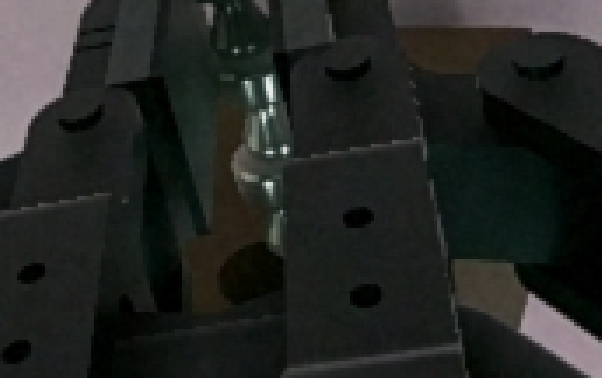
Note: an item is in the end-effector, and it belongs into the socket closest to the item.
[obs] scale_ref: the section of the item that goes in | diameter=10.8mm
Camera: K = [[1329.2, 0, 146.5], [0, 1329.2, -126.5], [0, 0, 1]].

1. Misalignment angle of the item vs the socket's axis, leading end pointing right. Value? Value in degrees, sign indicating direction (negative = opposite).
0
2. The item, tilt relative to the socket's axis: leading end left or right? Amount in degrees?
0°
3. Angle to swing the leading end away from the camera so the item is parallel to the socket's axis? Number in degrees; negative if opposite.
1
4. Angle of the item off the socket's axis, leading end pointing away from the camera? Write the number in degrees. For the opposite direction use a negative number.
-1
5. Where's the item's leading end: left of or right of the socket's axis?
right
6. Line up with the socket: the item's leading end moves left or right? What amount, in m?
left, 0.006 m
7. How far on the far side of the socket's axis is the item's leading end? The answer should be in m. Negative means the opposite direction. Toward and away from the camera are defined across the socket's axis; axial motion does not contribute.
0.001
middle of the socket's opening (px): (264, 272)
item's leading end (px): (297, 242)
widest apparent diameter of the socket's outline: 97 px
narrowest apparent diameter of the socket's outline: 65 px
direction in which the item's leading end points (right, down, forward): [0.26, 0.89, 0.37]
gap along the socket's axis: 0.003 m
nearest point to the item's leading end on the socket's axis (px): (260, 256)
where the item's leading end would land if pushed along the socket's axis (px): (301, 257)
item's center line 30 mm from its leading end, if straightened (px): (249, 68)
